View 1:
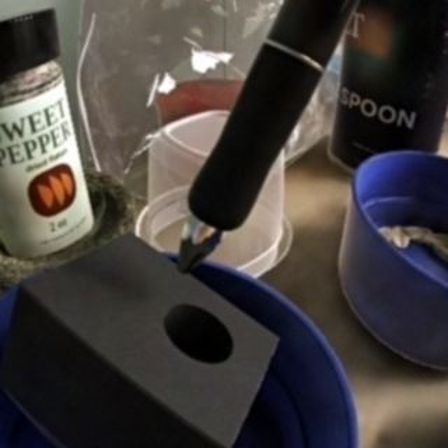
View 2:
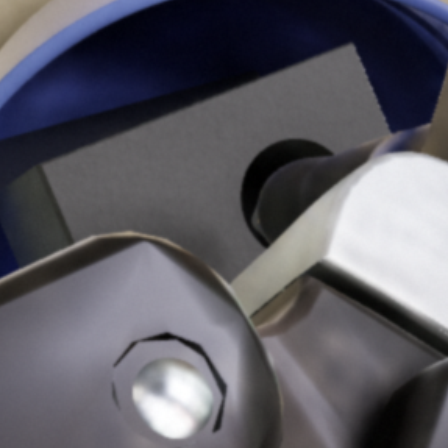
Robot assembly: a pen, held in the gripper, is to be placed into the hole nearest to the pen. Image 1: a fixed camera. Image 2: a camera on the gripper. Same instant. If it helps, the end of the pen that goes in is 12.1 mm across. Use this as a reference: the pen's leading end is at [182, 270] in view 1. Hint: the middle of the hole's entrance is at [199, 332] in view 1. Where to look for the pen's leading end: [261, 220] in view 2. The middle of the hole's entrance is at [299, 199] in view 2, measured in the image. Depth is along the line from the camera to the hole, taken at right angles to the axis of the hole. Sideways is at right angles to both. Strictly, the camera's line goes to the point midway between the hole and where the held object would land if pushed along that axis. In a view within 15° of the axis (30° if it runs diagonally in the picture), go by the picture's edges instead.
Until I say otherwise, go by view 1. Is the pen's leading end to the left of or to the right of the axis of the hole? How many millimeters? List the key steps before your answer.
Leading end at [182, 270], hole at [199, 332]
Gap along the axis ≈ 10.5 mm
Pushed straight in, it lands at [161, 305]
Its miss has a component of 46.6 px to the left
Scale that way ≈ 4.56 px/mm
Offset = 46.6 / 4.56 = 10.2 mm
=> 10.2 mm left

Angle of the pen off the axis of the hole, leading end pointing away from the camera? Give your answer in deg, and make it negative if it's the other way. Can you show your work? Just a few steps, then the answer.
Leading end at [182, 270]
50 mm back along its center line: [302, 38]
If it were straight, that would be at [309, 43]
The difference has a component of 1.2 px nearer to the camera
At about 0.97 px/mm, that's 1.2 / 0.97 = 1.2 mm
Its tail end leans asin(1.2 / 50) = 1° that way, so its leading end points further from the camera
=> +1

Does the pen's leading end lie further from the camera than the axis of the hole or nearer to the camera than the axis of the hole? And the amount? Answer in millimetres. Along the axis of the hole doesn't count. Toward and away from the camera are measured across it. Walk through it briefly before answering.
View 1: leading end at [182, 270], hole at [199, 332]
View 2: leading end at [261, 220], hole at [299, 199]
Let g be the gap along the axis, d the offset away from view 1's camera, and s the offset to the right in view 1
s ≈ -10.2 mm
In view 1 it looks 8.4 mm out along the axis: 0.79 g + 0.61 d + 0.05 s = 8.4
In view 2 it looks 1.1 mm across the axis (down is positive): -0.98 d - 0.2 s = 1.1
Solving: g = 10.5 mm, d = 1.0 mm
=> 1.0 mm further

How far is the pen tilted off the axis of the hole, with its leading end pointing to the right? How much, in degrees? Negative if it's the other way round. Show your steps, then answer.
Leading end at [182, 270]
50 mm back along its center line: [302, 38]
If it were straight, that would be at [309, 43]
The difference has a component of 7.4 px to the left
At about 6.0 px/mm, that's 7.4 / 6.0 = 1.2 mm
Its tail end leans asin(1.2 / 50) = 1° that way, so its leading end points to the right
=> +1
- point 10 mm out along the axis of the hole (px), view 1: [222, 300]
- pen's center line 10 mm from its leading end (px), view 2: [288, 214]
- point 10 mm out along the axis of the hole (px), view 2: [326, 190]
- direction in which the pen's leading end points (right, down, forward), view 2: [-0.39, 0.11, 0.91]
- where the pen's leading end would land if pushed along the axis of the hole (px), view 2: [235, 228]
